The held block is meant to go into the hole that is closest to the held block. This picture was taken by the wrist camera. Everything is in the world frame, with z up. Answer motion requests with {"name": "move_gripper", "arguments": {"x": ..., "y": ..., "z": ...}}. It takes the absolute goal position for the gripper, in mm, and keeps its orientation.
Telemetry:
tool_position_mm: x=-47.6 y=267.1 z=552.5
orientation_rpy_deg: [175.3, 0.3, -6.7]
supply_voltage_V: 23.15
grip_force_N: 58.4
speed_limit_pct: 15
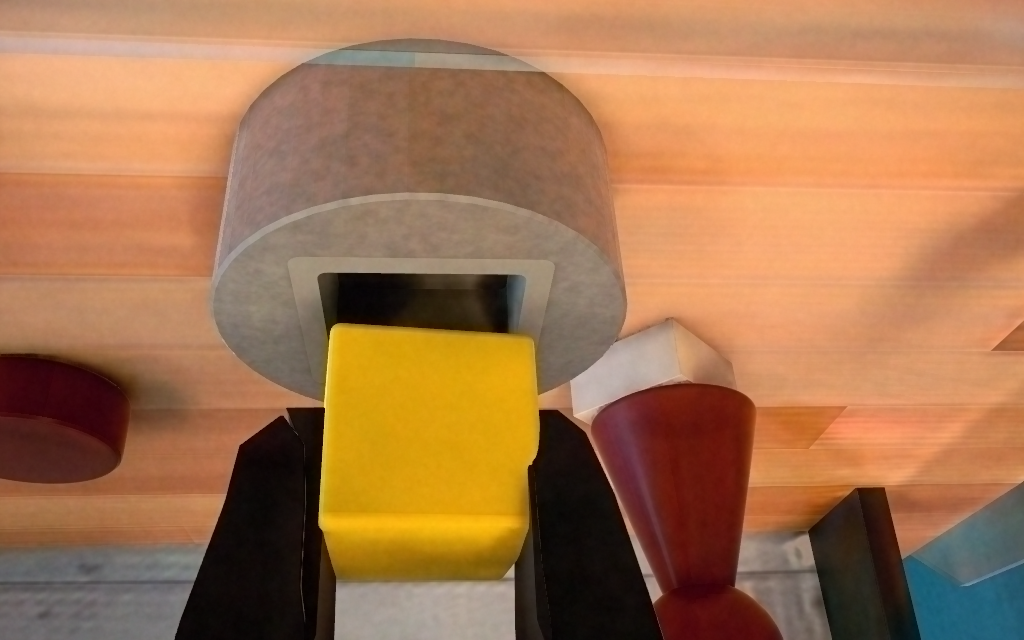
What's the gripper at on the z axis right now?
552.5
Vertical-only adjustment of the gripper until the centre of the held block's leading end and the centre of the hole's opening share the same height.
{"name": "move_gripper", "arguments": {"x": -47.6, "y": 267.1, "z": 546.2}}
